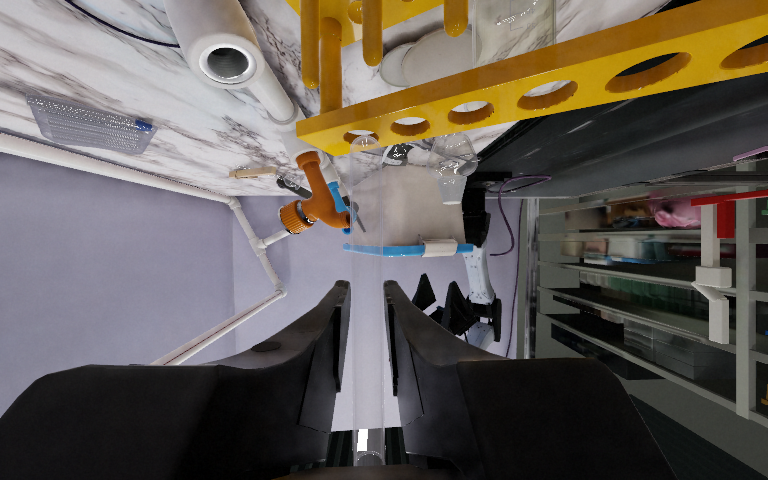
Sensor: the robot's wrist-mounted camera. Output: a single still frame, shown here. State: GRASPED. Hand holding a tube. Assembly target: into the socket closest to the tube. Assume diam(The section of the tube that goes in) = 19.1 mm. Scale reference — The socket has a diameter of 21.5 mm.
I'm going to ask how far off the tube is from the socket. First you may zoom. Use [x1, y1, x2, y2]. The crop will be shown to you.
[290, 110, 420, 240]
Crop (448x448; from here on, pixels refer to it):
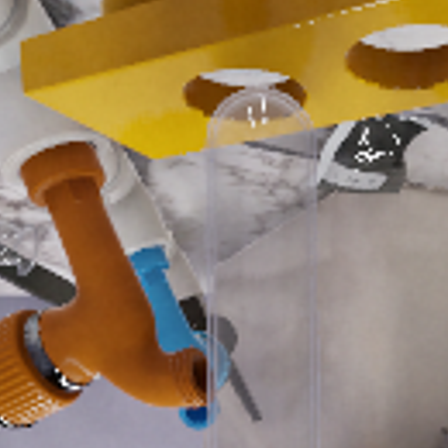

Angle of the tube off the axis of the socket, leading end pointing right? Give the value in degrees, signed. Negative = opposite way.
0

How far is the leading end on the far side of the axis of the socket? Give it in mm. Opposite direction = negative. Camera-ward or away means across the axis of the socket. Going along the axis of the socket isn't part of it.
-3.3

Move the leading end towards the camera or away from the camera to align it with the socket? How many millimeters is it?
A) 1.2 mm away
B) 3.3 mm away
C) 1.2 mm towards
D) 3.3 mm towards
B

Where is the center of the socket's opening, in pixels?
[245, 97]

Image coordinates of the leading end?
[260, 92]

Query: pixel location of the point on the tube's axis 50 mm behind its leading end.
[263, 375]

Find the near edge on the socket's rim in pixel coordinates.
[244, 69]

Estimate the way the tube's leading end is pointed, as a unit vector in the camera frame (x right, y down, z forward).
[-0.01, -1.00, 0.00]

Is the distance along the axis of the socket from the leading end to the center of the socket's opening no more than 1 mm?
Yes

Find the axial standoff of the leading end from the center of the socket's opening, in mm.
0.4 mm

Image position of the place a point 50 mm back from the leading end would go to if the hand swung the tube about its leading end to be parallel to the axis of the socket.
[264, 375]

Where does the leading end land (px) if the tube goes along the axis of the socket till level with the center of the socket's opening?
[260, 90]

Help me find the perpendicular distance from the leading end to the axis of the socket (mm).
4.3 mm
